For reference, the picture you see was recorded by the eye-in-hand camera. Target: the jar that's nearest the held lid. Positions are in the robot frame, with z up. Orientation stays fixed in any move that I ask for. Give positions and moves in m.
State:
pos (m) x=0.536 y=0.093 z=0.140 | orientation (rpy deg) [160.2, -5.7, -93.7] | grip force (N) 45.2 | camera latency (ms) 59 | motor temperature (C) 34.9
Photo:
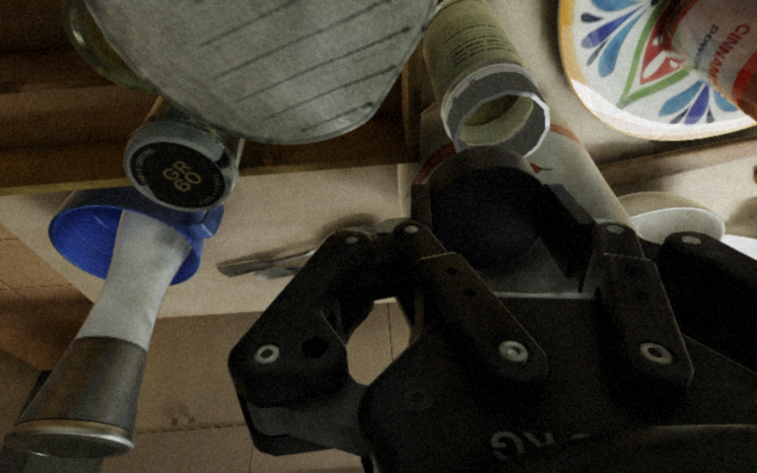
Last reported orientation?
[160.2, -5.7, -93.7]

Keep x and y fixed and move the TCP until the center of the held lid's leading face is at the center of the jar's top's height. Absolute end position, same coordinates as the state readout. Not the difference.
x=0.536 y=0.093 z=0.113
